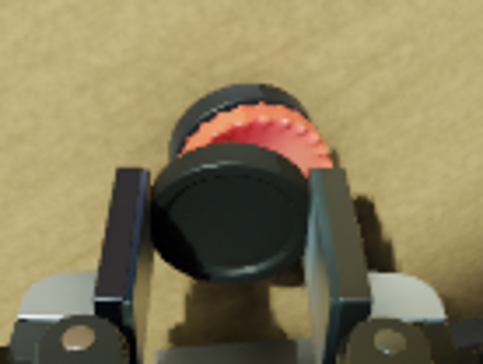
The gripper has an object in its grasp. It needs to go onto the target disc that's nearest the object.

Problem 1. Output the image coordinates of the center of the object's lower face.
(231, 205)
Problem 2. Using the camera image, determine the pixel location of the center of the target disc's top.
(257, 186)
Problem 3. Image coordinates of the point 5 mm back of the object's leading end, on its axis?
(231, 223)
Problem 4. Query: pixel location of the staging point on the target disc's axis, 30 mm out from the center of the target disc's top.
(296, 290)
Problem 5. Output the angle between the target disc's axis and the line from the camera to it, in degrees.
40
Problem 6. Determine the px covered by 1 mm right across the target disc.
5.0
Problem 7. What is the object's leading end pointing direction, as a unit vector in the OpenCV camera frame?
[0.02, -0.65, 0.76]
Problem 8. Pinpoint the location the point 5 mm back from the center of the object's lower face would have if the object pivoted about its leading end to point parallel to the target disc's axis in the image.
(236, 221)
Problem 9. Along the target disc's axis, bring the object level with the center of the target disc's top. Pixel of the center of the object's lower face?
(225, 188)
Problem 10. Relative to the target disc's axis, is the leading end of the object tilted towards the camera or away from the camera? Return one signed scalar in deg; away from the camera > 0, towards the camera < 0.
-1
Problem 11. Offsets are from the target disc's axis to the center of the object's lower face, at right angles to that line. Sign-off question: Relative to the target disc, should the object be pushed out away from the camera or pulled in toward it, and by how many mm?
Out away from the camera, 2 mm
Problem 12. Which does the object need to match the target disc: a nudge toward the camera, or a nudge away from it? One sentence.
It needs a nudge away from the camera.
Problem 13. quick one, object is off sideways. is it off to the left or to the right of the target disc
to the left
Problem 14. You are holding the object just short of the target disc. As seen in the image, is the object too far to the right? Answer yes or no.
No
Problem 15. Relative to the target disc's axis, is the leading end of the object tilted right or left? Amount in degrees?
12 degrees right
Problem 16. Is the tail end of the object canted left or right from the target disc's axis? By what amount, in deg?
12 degrees left
